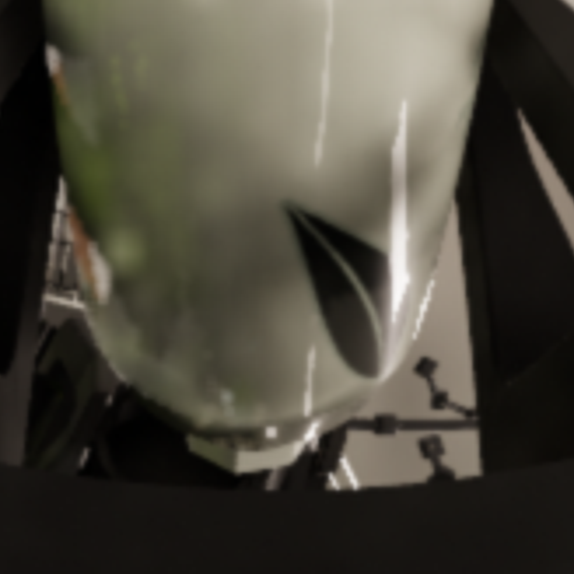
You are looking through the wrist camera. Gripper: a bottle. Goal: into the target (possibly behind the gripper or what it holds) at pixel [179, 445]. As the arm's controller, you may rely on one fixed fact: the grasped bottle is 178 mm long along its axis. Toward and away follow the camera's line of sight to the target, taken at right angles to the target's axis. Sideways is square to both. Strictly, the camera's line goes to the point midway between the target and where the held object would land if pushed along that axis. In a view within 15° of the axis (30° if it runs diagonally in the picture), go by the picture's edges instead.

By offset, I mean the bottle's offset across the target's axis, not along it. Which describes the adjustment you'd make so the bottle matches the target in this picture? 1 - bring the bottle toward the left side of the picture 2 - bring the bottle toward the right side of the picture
1

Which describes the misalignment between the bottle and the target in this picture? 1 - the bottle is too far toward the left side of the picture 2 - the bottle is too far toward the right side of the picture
2

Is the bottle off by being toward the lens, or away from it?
Away from the lens, 9.5 mm.

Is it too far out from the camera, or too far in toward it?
Too far out from the camera, 9.5 mm.

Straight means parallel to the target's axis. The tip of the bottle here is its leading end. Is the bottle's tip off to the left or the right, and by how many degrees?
The right, 12.3°

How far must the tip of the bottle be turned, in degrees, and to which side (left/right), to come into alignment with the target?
12.3 degrees, left

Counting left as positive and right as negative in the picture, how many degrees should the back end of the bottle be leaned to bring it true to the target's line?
-12.3°
